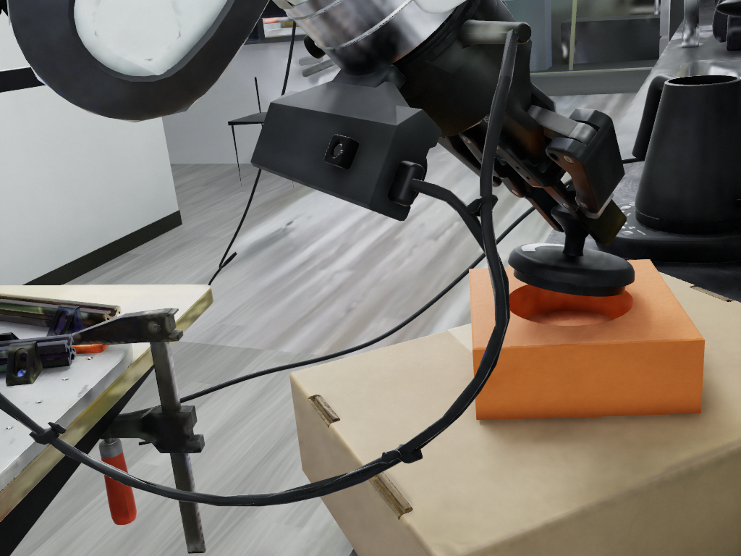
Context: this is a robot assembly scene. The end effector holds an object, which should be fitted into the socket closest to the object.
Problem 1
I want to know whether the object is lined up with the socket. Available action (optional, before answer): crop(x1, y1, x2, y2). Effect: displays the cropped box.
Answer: crop(440, 180, 650, 390)
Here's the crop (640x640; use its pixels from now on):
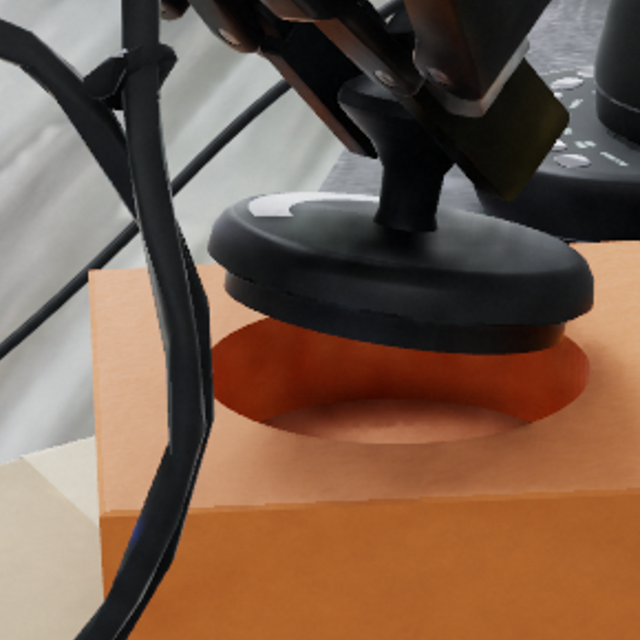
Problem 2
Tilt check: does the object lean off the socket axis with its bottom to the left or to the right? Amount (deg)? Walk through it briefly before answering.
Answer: Bottom at [391, 307]
30 mm back along its center line: [415, 162]
If it were straight, that would be at [389, 166]
The difference has a component of 25.4 px to the right
At about 5.21 px/mm, that's 25.4 / 5.21 = 4.9 mm
Its tail end leans asin(4.9 / 30) = 9° that way, so its bottom points to the left
Answer: left, 9°
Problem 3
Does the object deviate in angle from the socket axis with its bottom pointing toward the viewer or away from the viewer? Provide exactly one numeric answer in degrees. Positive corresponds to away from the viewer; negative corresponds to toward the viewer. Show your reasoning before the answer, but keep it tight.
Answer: If it were straight, the object would be seen about 69° from end-on
It's seen about 78° from end-on
Its tail end leans 78 - 69 = 9° away from the viewer, so its bottom points toward the viewer
Answer: -9
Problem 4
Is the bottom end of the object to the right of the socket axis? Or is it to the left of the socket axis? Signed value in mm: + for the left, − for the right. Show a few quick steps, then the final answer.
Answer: Bottom at [391, 307], socket at [392, 366]
Gap along the axis ≈ 12.4 mm
Pushed straight in, it lands at [391, 364]
Its miss has a component of 0.2 px to the left
Scale that way ≈ 5.07 px/mm
Offset = 0.2 / 5.07 = 0.0 mm
Answer: 0.0
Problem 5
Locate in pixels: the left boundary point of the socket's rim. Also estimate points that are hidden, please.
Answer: [201, 367]
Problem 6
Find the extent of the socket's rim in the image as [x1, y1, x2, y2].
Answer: [200, 299, 589, 443]
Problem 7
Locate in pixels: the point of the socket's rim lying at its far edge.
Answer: [391, 299]
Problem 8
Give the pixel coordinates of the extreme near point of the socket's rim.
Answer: [393, 443]
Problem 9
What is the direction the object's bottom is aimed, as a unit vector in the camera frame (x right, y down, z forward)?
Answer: [-0.10, 0.97, 0.24]
